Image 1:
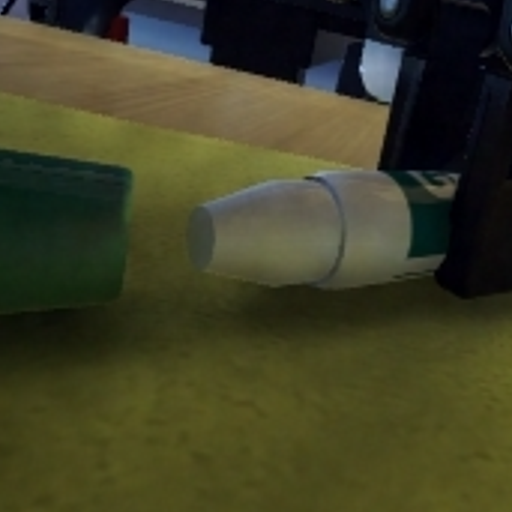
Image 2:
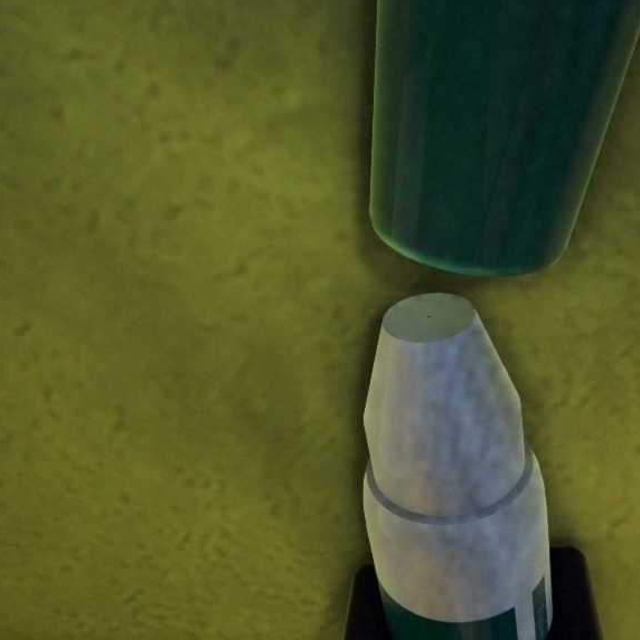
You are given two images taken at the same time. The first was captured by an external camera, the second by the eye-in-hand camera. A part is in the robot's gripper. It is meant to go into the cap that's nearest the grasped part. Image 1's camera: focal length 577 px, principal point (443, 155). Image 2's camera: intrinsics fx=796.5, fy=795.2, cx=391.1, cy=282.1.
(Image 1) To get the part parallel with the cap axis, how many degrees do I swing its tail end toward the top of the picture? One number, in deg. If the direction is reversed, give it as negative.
-5.1
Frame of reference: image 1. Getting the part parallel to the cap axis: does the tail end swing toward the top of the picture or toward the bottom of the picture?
down
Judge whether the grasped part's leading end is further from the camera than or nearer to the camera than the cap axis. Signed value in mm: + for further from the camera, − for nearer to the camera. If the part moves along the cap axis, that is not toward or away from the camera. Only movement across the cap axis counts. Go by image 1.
-2.0
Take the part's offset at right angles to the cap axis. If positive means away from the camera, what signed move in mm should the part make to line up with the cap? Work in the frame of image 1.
+2.0 mm
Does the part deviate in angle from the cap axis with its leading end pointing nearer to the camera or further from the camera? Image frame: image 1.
nearer
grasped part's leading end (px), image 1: (199, 237)
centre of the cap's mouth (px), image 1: (124, 234)
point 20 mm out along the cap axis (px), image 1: (288, 238)
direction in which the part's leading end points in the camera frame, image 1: [-0.69, -0.04, -0.72]
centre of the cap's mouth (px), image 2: (467, 230)
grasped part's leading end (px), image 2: (428, 316)
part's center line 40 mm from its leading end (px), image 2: (471, 626)
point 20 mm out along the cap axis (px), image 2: (431, 423)
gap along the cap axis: 8.2 mm
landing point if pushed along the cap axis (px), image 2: (443, 230)
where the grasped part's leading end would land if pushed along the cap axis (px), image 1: (125, 235)
